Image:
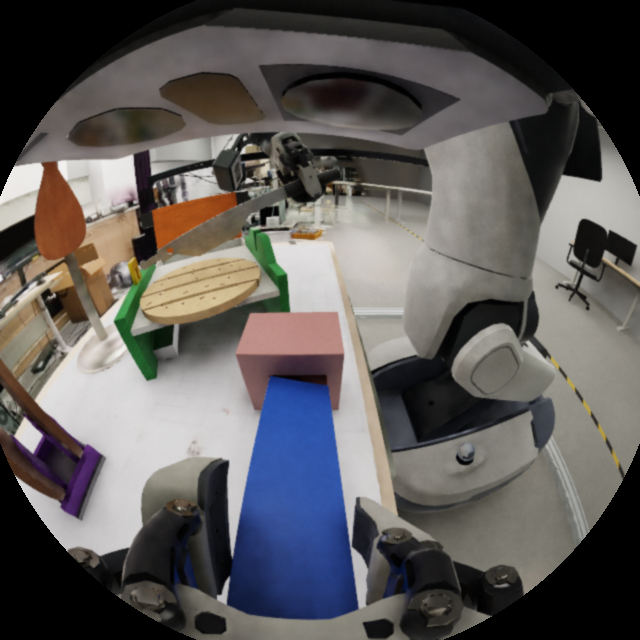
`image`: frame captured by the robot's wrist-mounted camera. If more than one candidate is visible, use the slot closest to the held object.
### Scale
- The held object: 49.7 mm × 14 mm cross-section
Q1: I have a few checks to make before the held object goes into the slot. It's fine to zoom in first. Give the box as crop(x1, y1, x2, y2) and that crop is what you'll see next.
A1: crop(120, 310, 430, 620)
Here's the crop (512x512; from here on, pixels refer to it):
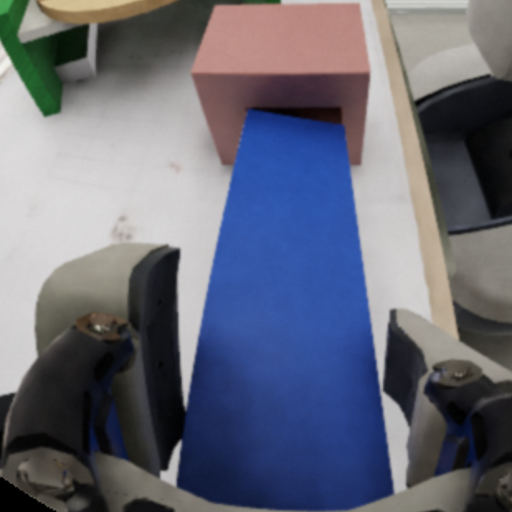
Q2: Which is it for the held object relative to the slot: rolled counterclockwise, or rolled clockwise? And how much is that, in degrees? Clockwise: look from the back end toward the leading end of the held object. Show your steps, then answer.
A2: Across its leading end, its midline runs from [246, 119] to [341, 135]
Matched to the slot, that would run from [246, 128] to [342, 126]
So it's rolled about 13° clockwise
Answer: Clockwise, 13°
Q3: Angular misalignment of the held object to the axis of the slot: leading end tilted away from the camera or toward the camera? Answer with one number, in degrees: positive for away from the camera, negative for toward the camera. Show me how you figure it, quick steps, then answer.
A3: If it were straight, the held object would be seen about 51° from end-on
It's seen about 36° from end-on
Its back end leans 51 - 36 = 15° toward the camera, so its leading end points away from the camera
Answer: 15
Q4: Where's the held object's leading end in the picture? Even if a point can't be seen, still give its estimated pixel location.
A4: [294, 128]
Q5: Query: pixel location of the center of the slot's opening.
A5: [294, 116]
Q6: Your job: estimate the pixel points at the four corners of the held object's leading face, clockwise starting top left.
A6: [247, 108], [344, 124], [338, 145], [244, 130]
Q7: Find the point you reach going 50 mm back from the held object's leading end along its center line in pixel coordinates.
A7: [290, 198]
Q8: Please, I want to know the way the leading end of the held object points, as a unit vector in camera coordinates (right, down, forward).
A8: [-0.05, -0.34, 0.94]
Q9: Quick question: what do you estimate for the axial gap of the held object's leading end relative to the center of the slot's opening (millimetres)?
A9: 7.1 mm
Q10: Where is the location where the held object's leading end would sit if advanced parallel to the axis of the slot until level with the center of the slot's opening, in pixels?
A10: [294, 117]
